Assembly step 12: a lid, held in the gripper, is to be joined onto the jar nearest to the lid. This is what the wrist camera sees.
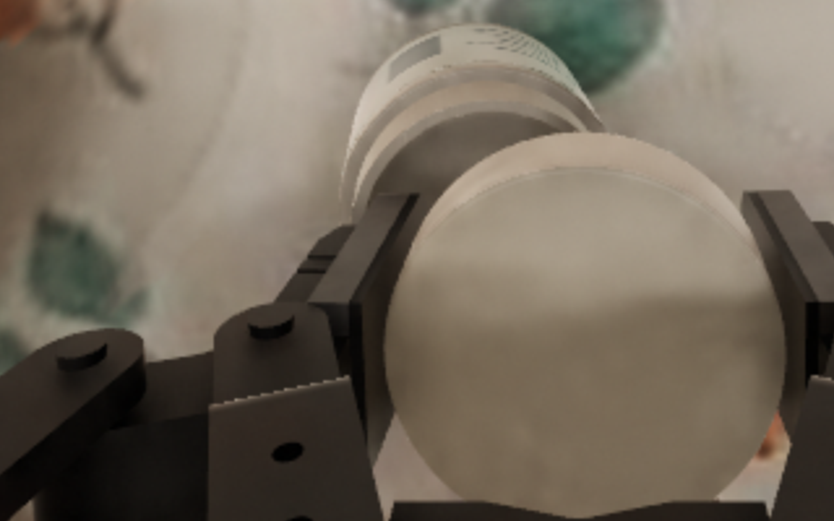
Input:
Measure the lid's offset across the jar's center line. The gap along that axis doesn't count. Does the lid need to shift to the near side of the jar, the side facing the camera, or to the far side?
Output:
near

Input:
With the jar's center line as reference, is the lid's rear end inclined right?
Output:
no

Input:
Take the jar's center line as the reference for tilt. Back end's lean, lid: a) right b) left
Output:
b
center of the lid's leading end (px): [584, 309]
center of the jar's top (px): [488, 233]
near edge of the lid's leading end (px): [541, 135]
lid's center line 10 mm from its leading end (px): [583, 349]
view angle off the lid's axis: 29°
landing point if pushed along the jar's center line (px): [563, 248]
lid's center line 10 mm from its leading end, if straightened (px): [597, 347]
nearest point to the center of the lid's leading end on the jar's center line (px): [498, 293]
